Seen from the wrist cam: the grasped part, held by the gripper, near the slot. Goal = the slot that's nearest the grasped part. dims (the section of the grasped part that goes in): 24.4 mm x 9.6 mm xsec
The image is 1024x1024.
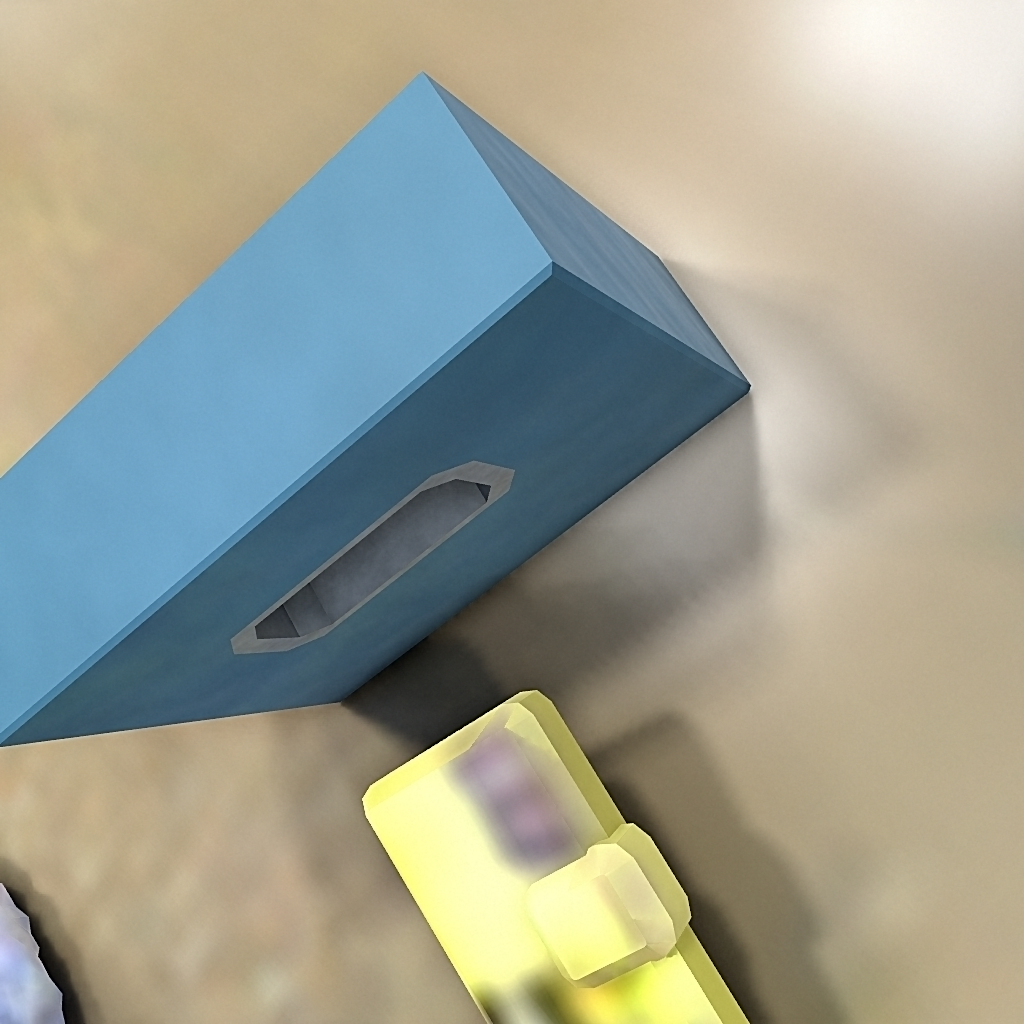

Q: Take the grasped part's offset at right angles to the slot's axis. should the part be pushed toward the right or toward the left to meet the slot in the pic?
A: toward the right
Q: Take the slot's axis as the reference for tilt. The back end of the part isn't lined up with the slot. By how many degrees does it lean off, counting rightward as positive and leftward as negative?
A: +2°
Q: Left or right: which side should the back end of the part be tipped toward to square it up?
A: Left
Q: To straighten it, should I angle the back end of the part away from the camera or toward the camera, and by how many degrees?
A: Toward the camera, 11 degrees
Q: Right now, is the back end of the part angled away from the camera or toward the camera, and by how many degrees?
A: Away from the camera, 11 degrees
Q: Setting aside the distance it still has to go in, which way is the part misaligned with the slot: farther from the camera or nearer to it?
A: Farther
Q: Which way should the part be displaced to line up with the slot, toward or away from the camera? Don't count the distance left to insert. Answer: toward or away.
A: toward
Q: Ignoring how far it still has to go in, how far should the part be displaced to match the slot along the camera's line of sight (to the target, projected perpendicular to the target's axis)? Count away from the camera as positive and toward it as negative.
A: -11.4 mm
